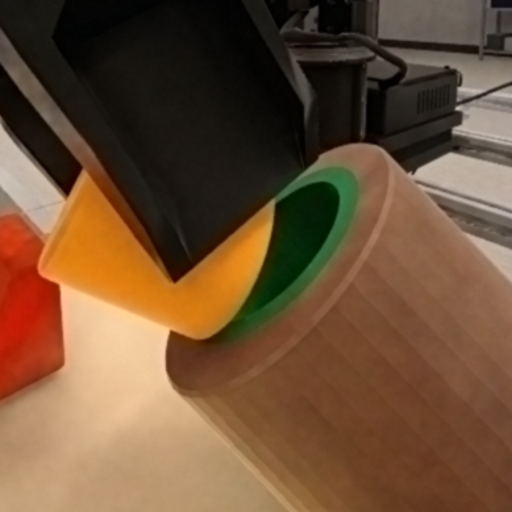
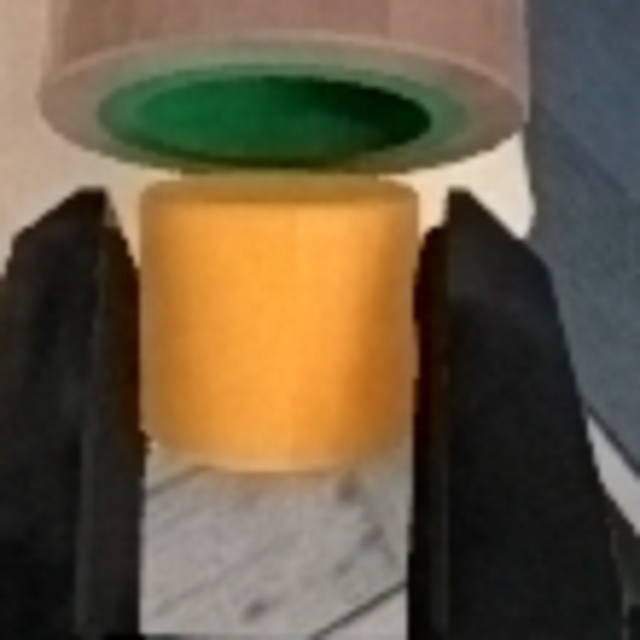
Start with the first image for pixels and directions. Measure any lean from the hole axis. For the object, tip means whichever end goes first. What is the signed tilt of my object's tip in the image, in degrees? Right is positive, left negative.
20°
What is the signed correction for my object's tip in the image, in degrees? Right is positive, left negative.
-20°
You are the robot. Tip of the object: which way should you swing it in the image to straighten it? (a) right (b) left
b
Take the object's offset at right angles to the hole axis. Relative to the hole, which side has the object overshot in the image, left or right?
Left
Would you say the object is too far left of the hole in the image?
Yes
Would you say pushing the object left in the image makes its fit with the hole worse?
Yes
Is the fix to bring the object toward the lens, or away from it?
Away from the lens, 0.8 mm.
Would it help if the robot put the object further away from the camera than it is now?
Yes
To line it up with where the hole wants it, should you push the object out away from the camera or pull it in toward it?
Push out
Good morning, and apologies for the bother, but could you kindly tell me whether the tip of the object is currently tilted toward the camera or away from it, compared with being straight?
Away
